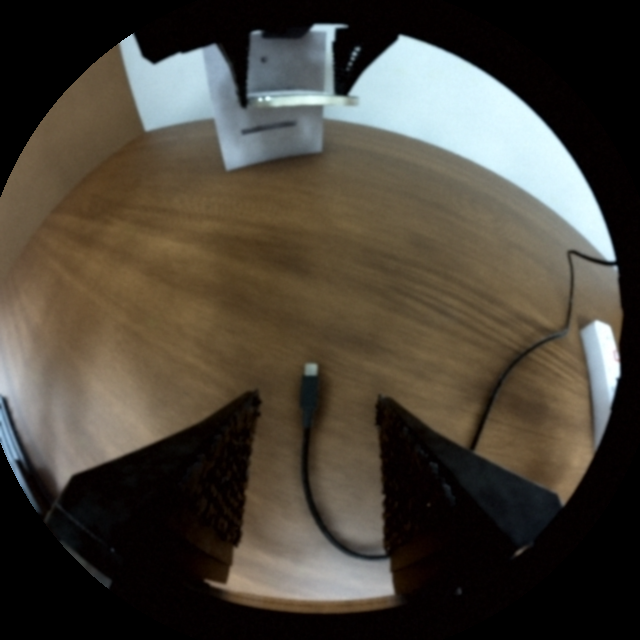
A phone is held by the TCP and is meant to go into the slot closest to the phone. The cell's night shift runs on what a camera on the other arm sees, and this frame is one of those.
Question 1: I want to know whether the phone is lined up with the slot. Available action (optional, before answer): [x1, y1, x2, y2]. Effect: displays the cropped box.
[190, 20, 330, 160]
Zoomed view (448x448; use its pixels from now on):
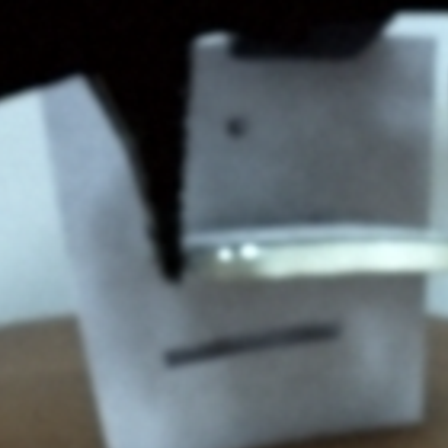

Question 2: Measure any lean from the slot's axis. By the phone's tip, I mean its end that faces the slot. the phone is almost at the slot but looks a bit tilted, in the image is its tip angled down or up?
its tip is angled down.

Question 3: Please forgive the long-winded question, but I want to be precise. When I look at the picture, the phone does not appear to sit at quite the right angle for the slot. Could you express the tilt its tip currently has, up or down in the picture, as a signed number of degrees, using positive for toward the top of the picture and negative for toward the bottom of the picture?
-6.0°

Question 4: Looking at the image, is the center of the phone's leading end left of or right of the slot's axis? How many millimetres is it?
left, 1.5 mm

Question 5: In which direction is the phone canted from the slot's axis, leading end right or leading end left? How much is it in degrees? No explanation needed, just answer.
left, 1.2 degrees

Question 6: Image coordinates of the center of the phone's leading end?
(241, 237)

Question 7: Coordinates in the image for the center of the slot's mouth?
(245, 237)

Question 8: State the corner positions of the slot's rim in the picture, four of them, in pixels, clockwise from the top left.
(146, 244), (339, 216), (340, 236), (149, 264)

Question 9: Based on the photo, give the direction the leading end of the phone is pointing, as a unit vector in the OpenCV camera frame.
[-0.37, -0.79, 0.49]

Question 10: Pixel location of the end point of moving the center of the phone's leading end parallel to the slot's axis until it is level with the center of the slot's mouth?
(241, 237)
